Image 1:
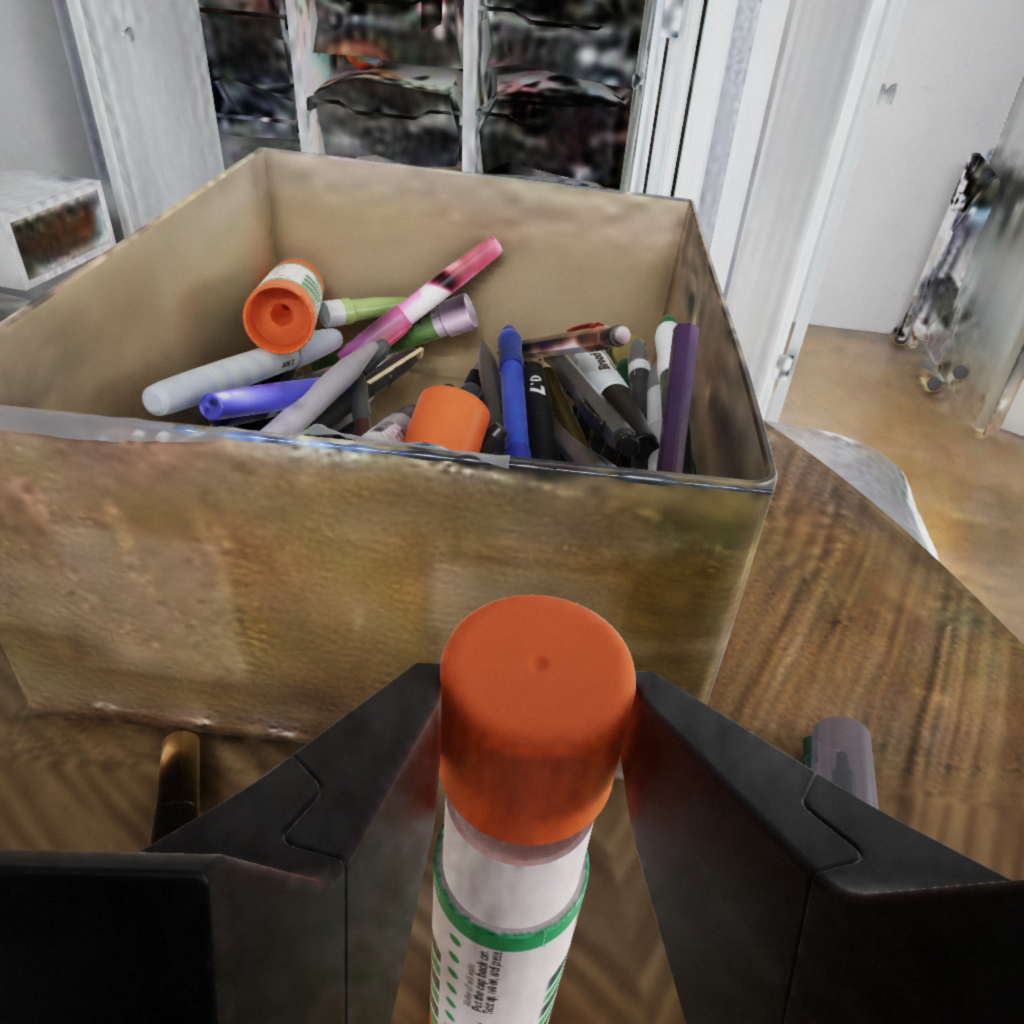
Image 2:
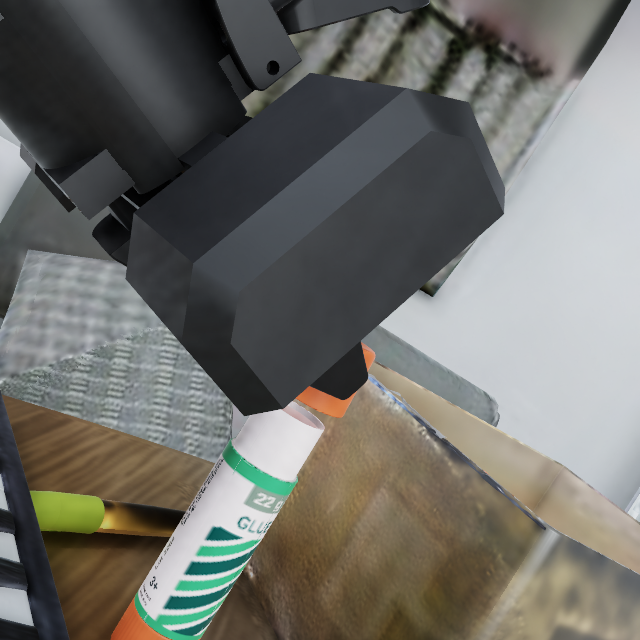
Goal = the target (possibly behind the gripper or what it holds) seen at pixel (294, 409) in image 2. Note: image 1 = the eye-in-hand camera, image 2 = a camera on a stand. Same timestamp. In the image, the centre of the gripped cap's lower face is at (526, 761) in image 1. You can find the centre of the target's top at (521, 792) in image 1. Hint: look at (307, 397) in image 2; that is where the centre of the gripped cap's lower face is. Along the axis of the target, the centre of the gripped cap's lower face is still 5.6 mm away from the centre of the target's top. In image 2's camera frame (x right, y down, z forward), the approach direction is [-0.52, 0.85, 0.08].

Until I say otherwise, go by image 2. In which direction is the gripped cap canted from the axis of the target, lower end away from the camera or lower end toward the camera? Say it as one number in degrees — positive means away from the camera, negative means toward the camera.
+0.4
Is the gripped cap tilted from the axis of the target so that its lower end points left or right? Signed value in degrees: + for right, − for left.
+2.2
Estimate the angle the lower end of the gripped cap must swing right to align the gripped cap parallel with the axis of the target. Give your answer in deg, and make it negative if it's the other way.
-2.2
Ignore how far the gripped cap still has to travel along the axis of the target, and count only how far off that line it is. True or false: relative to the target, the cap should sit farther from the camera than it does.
False
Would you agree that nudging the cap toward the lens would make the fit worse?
No
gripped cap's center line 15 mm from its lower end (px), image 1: (534, 699)
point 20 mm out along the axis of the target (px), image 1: (534, 709)
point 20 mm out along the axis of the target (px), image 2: (326, 357)
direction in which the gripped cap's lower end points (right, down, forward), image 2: [-0.48, 0.87, 0.08]
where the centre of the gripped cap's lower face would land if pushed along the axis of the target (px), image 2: (298, 411)
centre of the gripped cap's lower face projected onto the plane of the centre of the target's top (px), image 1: (523, 782)
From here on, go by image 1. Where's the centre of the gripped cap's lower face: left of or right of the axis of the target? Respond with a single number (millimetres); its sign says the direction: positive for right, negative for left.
0
